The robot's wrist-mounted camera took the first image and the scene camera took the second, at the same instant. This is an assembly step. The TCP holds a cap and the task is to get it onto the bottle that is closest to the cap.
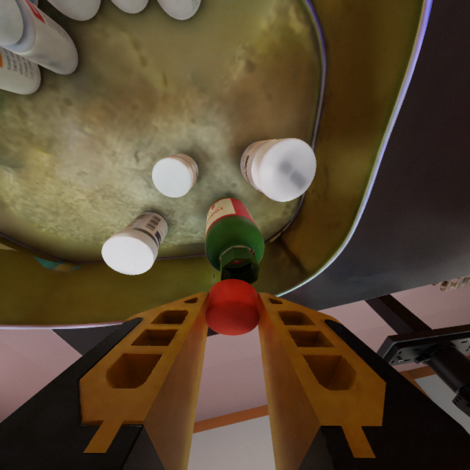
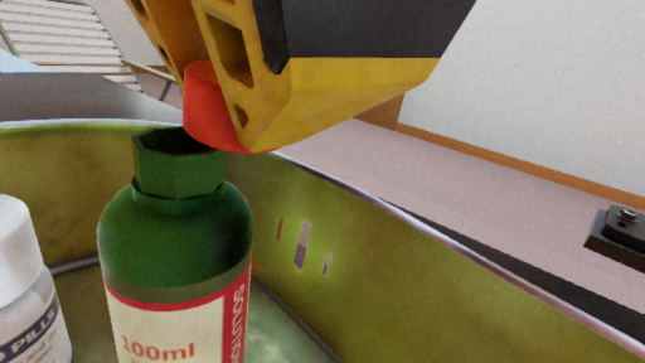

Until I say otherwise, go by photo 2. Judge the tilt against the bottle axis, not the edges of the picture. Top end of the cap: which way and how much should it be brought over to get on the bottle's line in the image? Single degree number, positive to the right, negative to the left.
-4°
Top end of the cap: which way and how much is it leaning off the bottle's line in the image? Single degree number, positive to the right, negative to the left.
4°
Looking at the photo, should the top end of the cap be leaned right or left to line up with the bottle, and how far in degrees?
Left, 4°
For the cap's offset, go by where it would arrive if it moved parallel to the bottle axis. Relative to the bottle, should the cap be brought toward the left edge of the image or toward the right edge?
It should be brought toward the left edge.
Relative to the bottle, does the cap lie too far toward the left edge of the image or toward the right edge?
It lies too far toward the right edge.
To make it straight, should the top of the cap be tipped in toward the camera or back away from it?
It should be tipped 6 degrees back away from the camera.
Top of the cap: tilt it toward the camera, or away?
Away
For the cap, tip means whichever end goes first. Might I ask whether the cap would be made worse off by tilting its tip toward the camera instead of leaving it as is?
No
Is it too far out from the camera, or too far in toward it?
Too far out from the camera, 2.1 mm.
